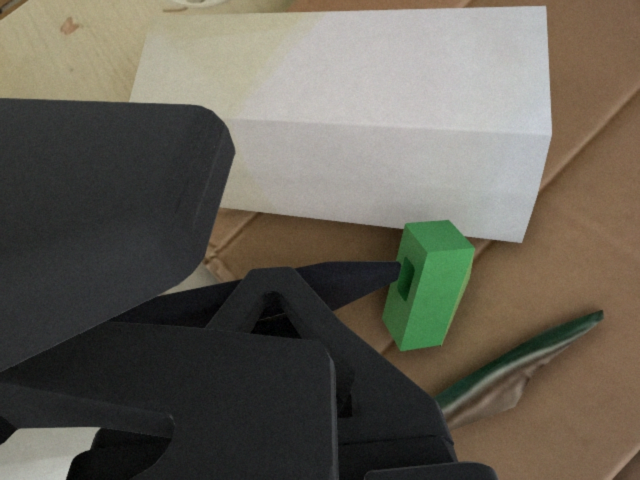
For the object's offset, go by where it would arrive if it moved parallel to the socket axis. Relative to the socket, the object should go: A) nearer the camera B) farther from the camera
B
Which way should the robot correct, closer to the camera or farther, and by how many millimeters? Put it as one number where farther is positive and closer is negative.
+2 mm
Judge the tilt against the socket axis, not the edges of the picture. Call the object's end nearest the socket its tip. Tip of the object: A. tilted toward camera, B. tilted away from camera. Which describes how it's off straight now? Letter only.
A
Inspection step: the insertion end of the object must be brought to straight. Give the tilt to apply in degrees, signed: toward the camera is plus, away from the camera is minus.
-4°
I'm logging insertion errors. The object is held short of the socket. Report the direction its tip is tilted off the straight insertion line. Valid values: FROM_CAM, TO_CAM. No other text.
TO_CAM
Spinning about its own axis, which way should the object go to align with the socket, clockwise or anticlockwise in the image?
It should go anticlockwise.
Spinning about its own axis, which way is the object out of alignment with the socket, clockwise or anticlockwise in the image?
It's out clockwise.
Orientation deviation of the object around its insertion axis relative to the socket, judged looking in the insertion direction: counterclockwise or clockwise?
clockwise
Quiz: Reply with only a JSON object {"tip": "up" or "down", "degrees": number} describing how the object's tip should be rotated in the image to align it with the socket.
{"tip": "down", "degrees": 7}
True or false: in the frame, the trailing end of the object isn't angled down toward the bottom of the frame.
False
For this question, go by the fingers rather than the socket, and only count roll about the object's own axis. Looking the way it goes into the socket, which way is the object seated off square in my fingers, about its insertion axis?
Clockwise
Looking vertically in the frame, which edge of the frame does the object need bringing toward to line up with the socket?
The bottom edge
